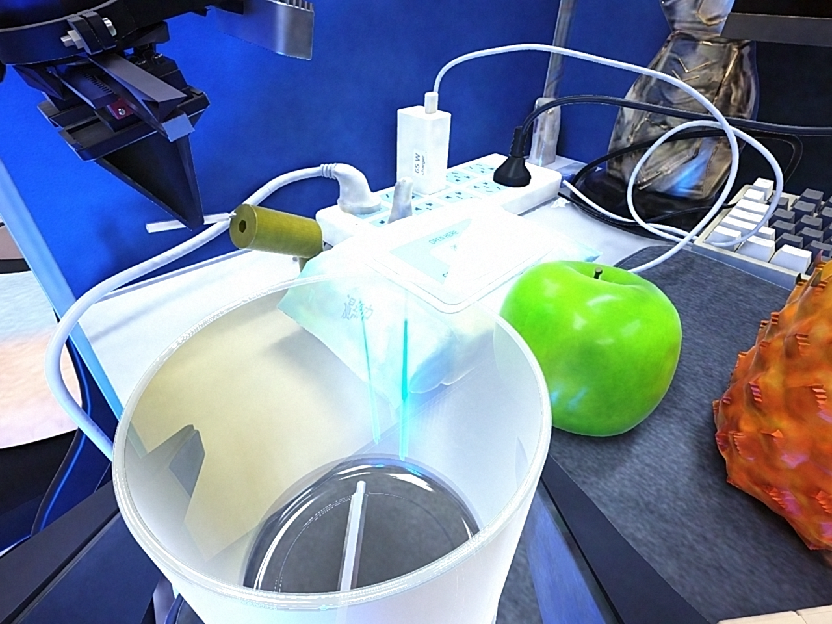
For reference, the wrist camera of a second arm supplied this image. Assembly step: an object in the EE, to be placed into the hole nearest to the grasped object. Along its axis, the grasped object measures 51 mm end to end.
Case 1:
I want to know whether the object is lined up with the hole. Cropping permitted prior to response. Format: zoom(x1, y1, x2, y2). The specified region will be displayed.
zoom(180, 160, 280, 260)
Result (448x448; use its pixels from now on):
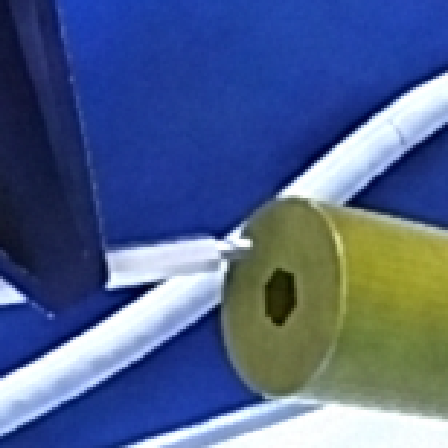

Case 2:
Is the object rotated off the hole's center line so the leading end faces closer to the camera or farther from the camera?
closer

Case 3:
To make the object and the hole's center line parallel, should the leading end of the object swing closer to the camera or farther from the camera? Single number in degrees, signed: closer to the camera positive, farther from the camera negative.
-13

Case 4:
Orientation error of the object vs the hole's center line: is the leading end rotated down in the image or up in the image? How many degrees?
20° up

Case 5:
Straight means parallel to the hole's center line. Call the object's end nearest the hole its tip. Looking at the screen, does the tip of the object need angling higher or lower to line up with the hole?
Lower

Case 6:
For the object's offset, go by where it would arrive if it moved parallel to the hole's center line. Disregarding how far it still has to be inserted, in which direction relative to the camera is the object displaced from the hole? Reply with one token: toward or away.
away

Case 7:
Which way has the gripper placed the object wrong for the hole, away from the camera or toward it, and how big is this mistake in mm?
Away from the camera, 5 mm.

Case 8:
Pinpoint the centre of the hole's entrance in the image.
[279, 296]

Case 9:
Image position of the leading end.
[249, 246]

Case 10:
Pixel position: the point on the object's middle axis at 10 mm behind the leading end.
[178, 256]

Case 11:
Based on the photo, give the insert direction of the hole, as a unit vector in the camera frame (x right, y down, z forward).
[0.56, 0.00, 0.83]

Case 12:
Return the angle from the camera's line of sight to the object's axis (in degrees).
72

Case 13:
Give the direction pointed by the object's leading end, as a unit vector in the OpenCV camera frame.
[0.75, -0.28, 0.60]

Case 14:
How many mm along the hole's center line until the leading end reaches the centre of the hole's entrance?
3 mm

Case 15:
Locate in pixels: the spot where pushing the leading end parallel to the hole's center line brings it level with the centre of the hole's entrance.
[267, 250]

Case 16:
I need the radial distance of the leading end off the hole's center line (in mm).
8
